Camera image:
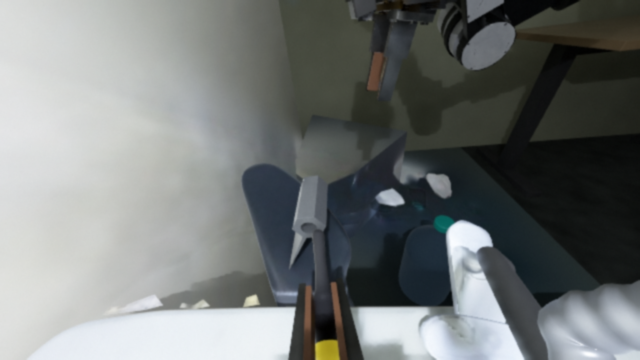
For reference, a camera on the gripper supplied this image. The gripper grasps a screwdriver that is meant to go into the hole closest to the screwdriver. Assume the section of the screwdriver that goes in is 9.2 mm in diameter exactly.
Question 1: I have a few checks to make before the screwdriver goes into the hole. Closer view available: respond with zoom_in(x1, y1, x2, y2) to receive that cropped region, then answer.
zoom_in(260, 200, 360, 300)
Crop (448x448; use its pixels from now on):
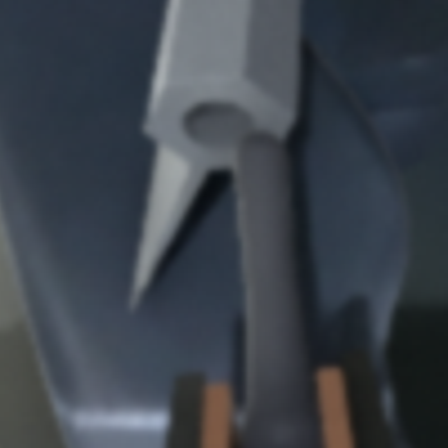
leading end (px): [259, 139]
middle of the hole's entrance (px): [219, 126]
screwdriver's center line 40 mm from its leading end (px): [279, 377]
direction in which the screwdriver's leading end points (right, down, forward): [-0.07, -0.62, 0.78]
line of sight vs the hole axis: 51°
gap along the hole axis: 4.3 mm
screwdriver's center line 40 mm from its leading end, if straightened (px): [242, 376]
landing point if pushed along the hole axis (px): [260, 119]

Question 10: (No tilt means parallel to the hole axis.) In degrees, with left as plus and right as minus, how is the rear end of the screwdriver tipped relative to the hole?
-7°

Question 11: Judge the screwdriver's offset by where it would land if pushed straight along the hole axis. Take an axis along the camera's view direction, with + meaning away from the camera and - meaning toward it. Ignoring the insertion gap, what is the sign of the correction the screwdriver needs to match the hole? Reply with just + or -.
+
